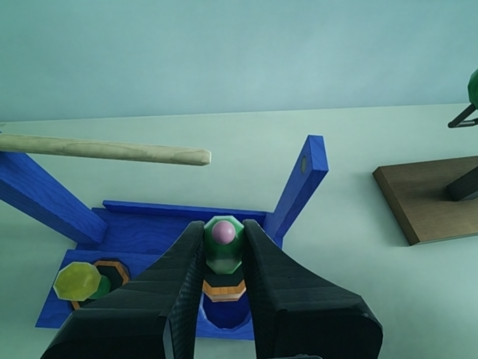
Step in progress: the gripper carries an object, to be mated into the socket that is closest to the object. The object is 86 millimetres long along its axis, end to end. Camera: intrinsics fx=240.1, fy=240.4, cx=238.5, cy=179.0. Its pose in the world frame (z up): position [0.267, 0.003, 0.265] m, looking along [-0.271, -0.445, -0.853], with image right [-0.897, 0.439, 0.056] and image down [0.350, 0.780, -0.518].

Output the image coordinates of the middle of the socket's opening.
(227, 296)

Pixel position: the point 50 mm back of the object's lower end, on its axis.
(224, 251)

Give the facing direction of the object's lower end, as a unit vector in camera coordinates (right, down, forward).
[-0.05, 0.52, 0.85]

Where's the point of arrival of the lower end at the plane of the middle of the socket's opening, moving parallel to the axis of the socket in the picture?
(224, 277)

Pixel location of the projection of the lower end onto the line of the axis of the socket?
(228, 291)

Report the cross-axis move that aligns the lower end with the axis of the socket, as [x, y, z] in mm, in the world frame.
[3.5, 14.0, 0.0]

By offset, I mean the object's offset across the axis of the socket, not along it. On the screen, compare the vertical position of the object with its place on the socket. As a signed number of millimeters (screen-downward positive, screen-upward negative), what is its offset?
-14.1 mm

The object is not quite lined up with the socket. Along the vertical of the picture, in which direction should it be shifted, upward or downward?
Downward

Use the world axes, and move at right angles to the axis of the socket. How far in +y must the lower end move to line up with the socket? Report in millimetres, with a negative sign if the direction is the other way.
+14.0

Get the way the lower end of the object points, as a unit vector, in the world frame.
[-0.01, 0.00, -1.00]

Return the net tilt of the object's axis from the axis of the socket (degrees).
1 degree
